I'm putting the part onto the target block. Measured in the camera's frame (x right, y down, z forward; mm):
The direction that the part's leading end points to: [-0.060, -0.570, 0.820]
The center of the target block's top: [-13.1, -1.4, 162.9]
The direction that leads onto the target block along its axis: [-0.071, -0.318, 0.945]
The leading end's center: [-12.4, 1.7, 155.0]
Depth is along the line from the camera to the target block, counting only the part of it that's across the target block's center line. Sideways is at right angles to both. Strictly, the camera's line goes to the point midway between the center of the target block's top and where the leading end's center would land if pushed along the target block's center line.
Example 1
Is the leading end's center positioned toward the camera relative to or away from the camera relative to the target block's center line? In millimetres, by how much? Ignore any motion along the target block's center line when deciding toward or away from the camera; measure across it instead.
0 mm
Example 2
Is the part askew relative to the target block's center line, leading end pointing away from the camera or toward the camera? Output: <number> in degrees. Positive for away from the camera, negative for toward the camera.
-16
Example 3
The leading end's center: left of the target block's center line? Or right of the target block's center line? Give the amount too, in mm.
0 mm
